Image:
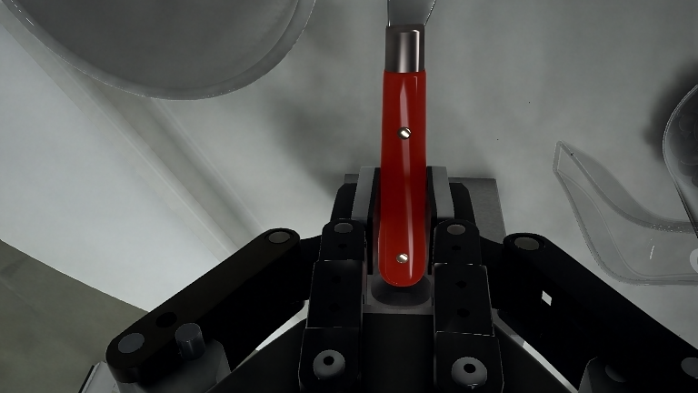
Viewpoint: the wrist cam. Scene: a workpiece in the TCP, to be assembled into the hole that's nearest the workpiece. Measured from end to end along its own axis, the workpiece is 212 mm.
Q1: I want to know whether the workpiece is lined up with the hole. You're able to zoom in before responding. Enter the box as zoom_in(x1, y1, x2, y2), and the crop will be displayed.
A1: zoom_in(300, 140, 500, 340)
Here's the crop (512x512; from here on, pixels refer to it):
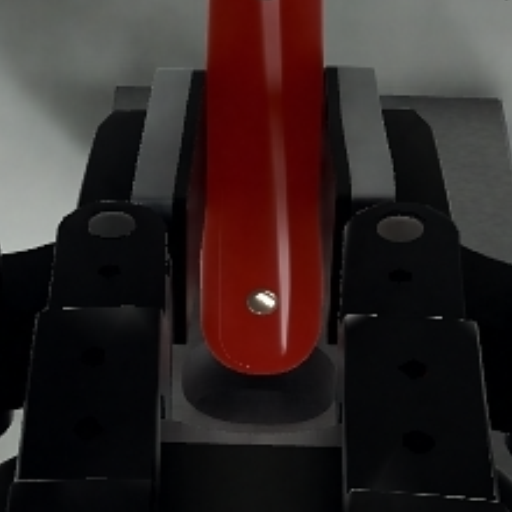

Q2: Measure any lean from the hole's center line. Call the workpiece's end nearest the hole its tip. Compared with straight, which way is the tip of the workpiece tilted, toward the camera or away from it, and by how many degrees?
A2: Toward the camera, 10°

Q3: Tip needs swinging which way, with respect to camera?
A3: Away from the camera.

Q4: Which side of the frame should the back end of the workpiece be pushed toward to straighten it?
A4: Right
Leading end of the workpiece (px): [260, 365]
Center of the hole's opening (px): [259, 378]
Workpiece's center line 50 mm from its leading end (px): [264, 78]
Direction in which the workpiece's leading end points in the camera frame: [0.03, 0.86, 0.50]
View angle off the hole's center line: 41 degrees
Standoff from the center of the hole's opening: 2.6 mm
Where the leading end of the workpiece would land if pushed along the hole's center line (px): [259, 376]
